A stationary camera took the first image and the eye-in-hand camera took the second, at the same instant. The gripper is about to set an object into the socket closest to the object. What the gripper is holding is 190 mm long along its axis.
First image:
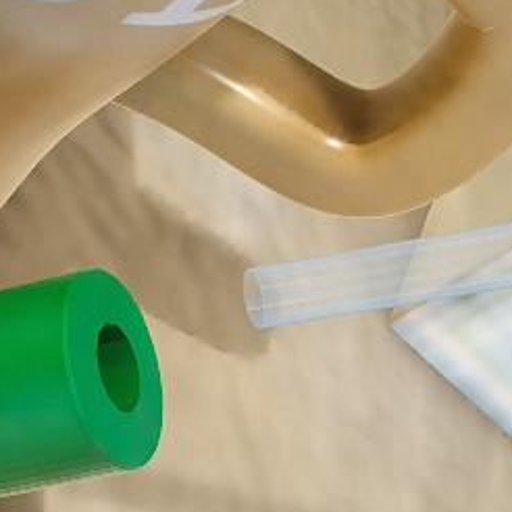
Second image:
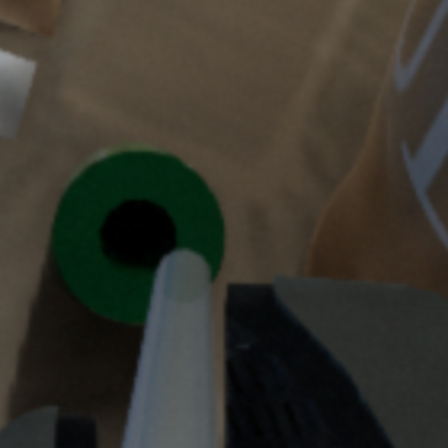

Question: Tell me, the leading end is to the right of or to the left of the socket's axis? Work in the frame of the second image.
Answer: Right
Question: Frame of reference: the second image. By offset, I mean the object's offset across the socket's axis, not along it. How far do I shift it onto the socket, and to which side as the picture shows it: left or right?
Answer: 6.0 mm to the left
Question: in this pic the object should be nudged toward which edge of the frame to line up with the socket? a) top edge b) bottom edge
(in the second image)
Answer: a
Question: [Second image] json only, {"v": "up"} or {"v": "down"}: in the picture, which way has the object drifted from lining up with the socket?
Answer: {"v": "down"}
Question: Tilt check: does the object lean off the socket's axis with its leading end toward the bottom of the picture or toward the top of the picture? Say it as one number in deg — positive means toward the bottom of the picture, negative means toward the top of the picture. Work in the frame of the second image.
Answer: -1
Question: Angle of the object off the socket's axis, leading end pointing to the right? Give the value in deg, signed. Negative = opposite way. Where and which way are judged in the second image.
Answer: 3
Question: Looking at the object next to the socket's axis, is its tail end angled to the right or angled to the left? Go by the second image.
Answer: Left
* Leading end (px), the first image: [253, 298]
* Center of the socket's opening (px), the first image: [119, 367]
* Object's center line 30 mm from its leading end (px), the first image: [483, 259]
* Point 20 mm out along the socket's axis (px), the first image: [265, 335]
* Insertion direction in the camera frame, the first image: [-0.95, 0.21, 0.22]
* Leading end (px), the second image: [183, 276]
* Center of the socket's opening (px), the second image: [138, 237]
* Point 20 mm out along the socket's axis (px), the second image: [142, 248]
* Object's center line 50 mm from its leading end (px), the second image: [180, 323]
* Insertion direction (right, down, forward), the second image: [-0.02, -0.04, 1.00]
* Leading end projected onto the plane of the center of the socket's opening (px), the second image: [178, 265]
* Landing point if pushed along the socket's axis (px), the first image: [127, 328]
